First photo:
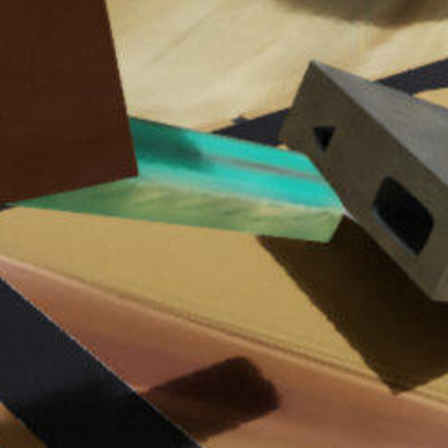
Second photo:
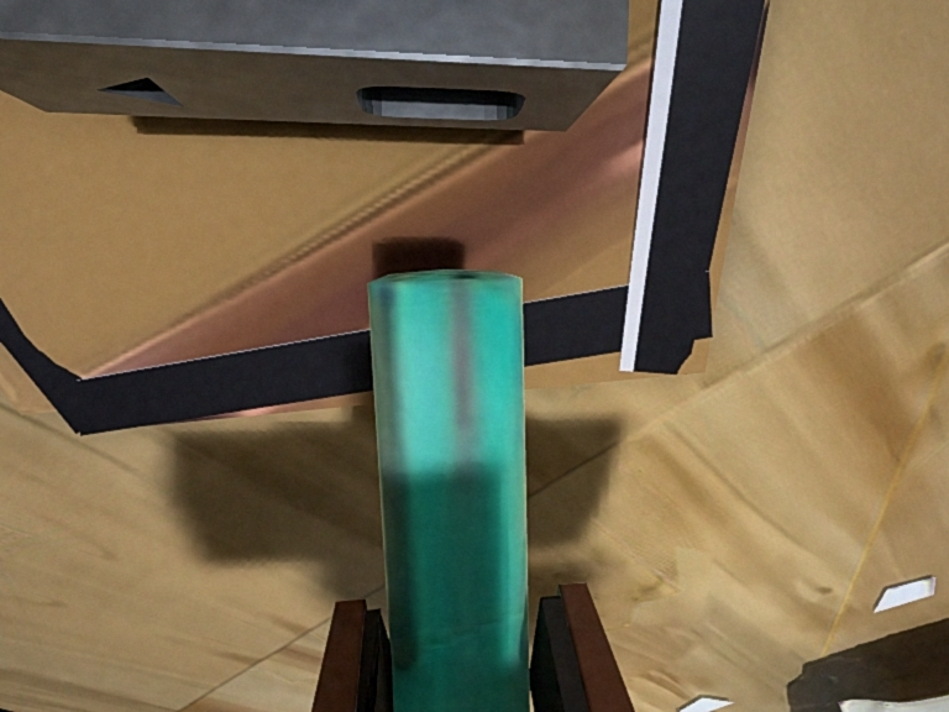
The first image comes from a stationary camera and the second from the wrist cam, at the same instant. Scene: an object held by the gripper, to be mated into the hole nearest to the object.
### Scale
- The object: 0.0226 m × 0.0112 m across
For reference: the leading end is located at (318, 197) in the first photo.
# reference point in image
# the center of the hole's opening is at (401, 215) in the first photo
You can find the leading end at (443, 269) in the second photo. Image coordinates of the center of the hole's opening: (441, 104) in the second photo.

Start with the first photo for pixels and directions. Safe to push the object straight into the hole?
Not yet. Roll the object 7 degrees counterclockwise, as seen from its back end. Then slide it straight in.
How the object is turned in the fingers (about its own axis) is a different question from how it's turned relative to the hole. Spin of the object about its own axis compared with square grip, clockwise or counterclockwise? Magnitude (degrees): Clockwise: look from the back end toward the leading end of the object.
8 degrees clockwise
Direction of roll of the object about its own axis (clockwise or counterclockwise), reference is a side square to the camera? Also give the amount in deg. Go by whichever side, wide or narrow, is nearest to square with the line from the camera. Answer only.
32 degrees clockwise
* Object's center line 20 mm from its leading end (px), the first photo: (232, 183)
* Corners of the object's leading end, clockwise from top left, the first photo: (306, 149), (352, 208), (330, 247), (287, 187)
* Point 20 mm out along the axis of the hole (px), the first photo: (330, 201)
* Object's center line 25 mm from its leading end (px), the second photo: (450, 432)
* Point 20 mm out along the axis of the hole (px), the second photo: (442, 246)
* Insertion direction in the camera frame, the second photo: [0.00, -0.99, -0.12]
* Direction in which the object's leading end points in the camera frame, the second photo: [-0.03, -0.99, -0.15]
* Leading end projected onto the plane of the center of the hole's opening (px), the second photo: (443, 103)
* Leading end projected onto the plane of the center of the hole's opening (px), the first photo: (402, 215)
